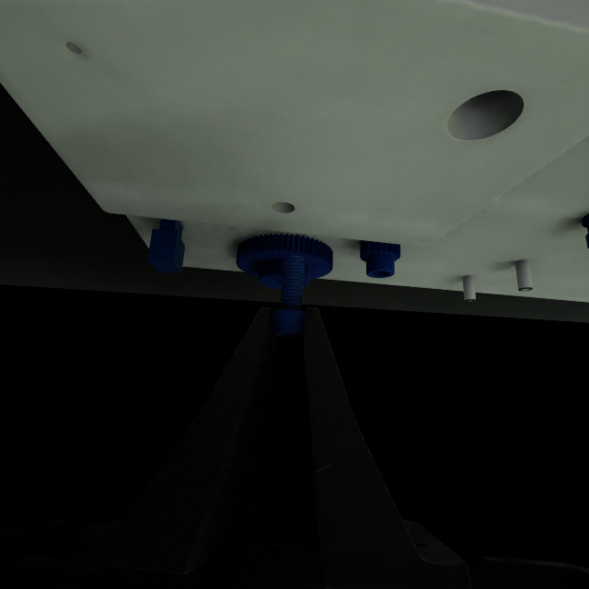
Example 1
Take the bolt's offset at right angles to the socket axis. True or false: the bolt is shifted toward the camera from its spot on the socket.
True

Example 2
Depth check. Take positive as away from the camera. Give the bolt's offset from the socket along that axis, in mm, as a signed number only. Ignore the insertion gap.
-4.4

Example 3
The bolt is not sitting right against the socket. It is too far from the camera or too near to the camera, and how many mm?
Too near to the camera, by 4.4 mm.

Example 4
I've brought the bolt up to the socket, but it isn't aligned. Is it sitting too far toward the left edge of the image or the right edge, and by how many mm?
The right edge, 5.1 mm

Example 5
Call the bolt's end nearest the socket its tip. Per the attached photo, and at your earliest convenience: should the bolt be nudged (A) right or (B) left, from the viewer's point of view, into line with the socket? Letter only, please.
B
